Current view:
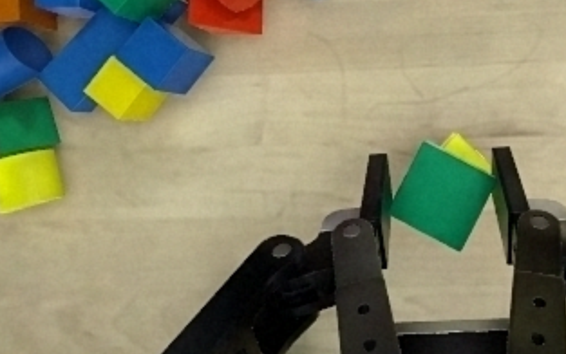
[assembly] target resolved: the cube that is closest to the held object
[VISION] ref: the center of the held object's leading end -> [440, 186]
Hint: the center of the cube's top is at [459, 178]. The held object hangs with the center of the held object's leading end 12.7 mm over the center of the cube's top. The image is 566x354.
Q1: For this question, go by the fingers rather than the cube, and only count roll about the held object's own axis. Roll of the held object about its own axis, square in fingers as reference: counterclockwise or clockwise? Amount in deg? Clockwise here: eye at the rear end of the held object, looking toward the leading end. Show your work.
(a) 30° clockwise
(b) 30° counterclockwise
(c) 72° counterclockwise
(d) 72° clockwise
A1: Across its leading end, its midline runs from [409, 169] to [472, 202]
Square in the fingers, that would run from [405, 187] to [476, 184]
So it's rolled about 30° clockwise
=> a
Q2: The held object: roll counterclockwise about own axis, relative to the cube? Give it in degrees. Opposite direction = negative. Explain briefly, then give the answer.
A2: Across its leading end, its midline runs from [409, 169] to [472, 202]
Matched to the cube, that would run from [414, 161] to [467, 210]
So it's rolled about 16° counterclockwise
=> 16
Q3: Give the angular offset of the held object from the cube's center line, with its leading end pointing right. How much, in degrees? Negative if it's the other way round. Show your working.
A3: Leading end at [440, 186]
20 mm back along its center line: [441, 192]
If it were straight, that would be at [441, 192]
The difference has a component of 0.4 px left
At about 2.7 px/mm, that's 0.4 / 2.7 = 0.1 mm
Its rear end leans asin(0.1 / 20) = 0° that way
=> 0
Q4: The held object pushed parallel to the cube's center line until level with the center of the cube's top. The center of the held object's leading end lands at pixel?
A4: [440, 182]
